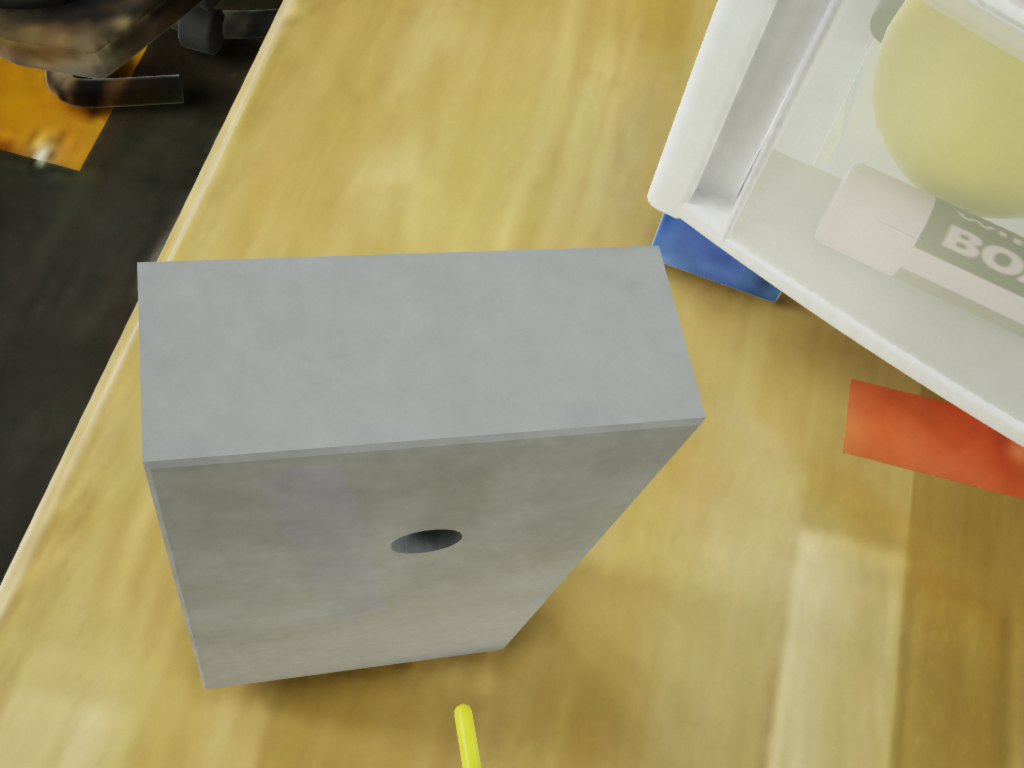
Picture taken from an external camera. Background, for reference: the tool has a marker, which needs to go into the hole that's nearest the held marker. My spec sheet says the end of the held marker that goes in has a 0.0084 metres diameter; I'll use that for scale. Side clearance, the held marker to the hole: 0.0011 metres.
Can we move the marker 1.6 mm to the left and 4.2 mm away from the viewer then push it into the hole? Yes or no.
No. That move goes the wrong way. Shift the marker 1.6 mm to the left and 4.2 mm toward the viewer. Then slide it straight in.
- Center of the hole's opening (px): (426, 541)
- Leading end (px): (461, 704)
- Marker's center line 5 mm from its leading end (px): (467, 740)
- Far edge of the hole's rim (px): (428, 552)
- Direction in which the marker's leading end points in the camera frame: [-0.19, -0.90, 0.40]
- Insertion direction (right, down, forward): [-0.17, -0.89, 0.42]
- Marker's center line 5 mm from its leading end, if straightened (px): (467, 741)
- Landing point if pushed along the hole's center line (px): (438, 548)
